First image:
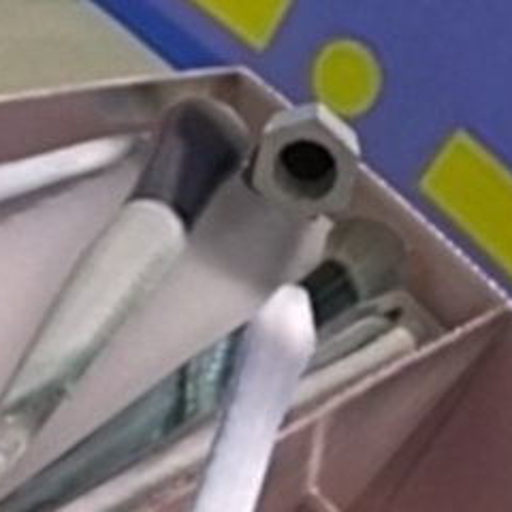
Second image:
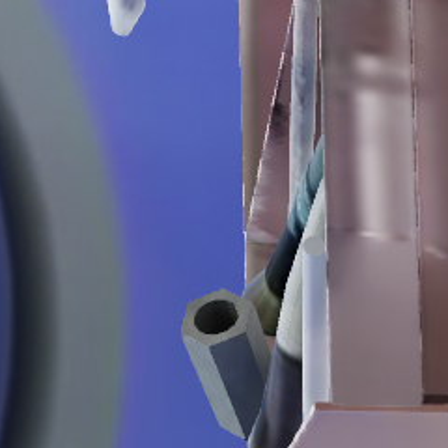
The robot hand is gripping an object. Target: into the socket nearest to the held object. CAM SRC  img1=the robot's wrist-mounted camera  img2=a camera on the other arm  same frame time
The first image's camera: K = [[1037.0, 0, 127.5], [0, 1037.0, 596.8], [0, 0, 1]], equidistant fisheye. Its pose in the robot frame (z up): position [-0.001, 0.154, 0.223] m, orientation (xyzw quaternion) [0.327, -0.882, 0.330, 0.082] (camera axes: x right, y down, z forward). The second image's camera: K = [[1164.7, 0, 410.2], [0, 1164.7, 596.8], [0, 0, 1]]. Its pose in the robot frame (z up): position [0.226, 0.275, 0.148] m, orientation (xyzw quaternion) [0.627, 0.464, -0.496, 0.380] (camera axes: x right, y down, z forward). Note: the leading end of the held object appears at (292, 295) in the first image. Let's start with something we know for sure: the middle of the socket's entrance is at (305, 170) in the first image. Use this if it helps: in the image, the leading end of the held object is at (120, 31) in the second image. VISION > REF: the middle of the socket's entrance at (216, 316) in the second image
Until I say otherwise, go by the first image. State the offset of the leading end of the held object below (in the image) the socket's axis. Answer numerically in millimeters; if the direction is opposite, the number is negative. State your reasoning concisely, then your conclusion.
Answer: Leading end at (292, 295), socket at (305, 170)
Gap along the axis ≈ 94.6 mm
Pushed straight in, it lands at (308, 185)
Its miss has a component of 14.8 px down in the image
Scale that way ≈ 4.49 px/mm
Offset = 14.8 / 4.49 = 3.3 mm
Final answer: 3.3

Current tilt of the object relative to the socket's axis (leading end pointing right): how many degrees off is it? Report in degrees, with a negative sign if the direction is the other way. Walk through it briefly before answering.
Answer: Leading end at (292, 295)
30 mm back along its center line: (234, 468)
If it were straight, that would be at (282, 369)
The difference has a component of 43.2 px left
At about 9.28 px/mm, that's 43.2 / 9.28 = 4.7 mm
Its rear end leans asin(4.7 / 30) = 9° that way, so its leading end points right
Final answer: 9

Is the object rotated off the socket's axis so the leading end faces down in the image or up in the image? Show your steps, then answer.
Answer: Leading end at (292, 295)
30 mm back along its center line: (234, 468)
If it were straight, that would be at (282, 369)
The difference has a component of 114.3 px down in the image
At about 8.58 px/mm, that's 114.3 / 8.58 = 13.3 mm
Its rear end leans asin(13.3 / 30) = 26° that way, so its leading end points up in the image
Final answer: Up
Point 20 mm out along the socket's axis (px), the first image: (302, 184)
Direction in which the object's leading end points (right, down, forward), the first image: [0.31, -0.82, 0.48]
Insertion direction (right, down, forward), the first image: [0.18, -0.52, 0.83]
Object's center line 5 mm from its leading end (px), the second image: (123, 11)
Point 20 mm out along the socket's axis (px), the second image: (198, 269)
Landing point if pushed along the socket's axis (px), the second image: (224, 310)

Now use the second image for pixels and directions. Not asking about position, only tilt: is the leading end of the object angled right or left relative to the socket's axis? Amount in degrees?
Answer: 28 degrees left

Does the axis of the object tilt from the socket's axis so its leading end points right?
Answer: No
